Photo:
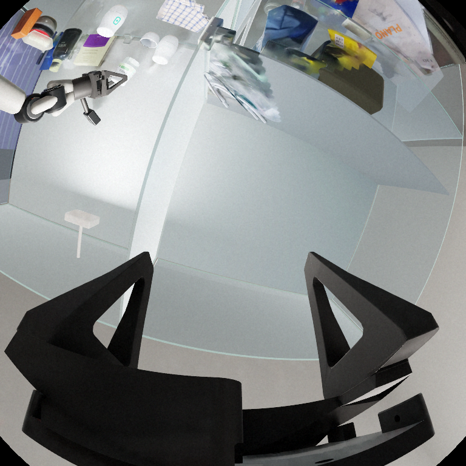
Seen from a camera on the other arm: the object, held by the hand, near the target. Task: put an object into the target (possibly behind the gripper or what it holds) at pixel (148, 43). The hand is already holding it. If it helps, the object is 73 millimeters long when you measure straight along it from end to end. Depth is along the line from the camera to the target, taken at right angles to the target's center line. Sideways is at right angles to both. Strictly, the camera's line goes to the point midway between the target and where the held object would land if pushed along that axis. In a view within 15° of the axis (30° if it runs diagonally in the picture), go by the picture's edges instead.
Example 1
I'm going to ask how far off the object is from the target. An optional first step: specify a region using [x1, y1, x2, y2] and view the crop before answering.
[70, 20, 170, 120]
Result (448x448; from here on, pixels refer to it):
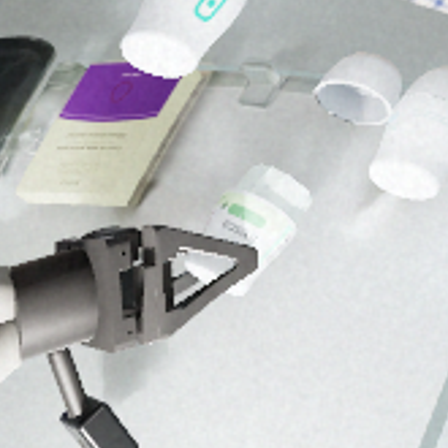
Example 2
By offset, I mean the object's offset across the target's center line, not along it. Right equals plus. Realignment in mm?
15 mm
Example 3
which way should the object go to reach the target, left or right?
right
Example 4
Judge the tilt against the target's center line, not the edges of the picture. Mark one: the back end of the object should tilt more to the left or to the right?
right
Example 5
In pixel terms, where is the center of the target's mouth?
x=352, y=103
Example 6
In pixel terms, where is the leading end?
x=282, y=184
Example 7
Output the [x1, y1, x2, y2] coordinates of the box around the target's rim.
[318, 83, 387, 123]
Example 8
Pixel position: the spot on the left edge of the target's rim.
x=318, y=90
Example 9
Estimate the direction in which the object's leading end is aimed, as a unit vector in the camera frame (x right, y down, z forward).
[0.51, -0.84, -0.16]
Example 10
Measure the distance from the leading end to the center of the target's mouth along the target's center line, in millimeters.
68 mm
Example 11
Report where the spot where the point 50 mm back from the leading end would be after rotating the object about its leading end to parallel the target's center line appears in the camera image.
x=247, y=252
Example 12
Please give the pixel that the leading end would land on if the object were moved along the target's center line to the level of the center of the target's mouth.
x=329, y=99
